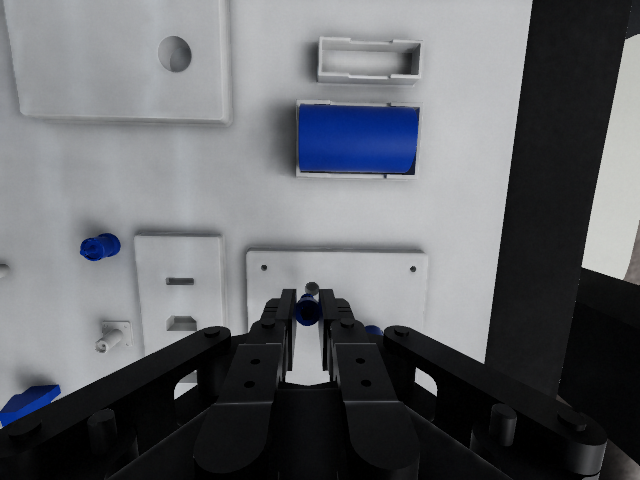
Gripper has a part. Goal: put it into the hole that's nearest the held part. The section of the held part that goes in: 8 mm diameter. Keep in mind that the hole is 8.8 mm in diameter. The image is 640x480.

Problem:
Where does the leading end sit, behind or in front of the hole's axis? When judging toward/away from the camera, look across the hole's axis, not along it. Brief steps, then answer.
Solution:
Leading end at (307, 300), hole at (311, 289)
Gap along the axis ≈ 13.5 mm
Pushed straight in, it lands at (307, 291)
Its miss has a component of 2.8 px away from the viewer
Scale that way ≈ 1.56 px/mm
Offset = 2.8 / 1.56 = 1.8 mm
So: behind
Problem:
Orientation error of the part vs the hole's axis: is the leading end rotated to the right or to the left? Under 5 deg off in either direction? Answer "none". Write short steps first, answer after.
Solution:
Leading end at (307, 300)
20 mm back along its center line: (307, 308)
If it were straight, that would be at (306, 315)
The difference has a component of 0.9 px to the right
At about 1.98 px/mm, that's 0.9 / 1.98 = 0.5 mm
Its tail end leans asin(0.5 / 20) = 1° that way, so its leading end points to the left
So: none
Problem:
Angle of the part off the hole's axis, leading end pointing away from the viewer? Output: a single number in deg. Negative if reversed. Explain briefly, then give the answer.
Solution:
Leading end at (307, 300)
20 mm back along its center line: (307, 308)
If it were straight, that would be at (306, 315)
The difference has a component of 6.3 px toward the viewer
At about 1.86 px/mm, that's 6.3 / 1.86 = 3.4 mm
Its tail end leans asin(3.4 / 20) = 10° that way, so its leading end points away from the viewer
So: 10
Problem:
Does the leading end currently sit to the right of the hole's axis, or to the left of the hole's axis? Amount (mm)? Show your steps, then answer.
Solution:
Leading end at (307, 300), hole at (311, 289)
Gap along the axis ≈ 13.5 mm
Pushed straight in, it lands at (307, 291)
Its miss has a component of 4.5 px to the left
Scale that way ≈ 1.64 px/mm
Offset = 4.5 / 1.64 = 2.7 mm
So: 2.7 mm left
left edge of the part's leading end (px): (299, 300)
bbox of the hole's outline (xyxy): [304, 282, 319, 295]
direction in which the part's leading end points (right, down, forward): [-0.05, -0.02, 1.00]
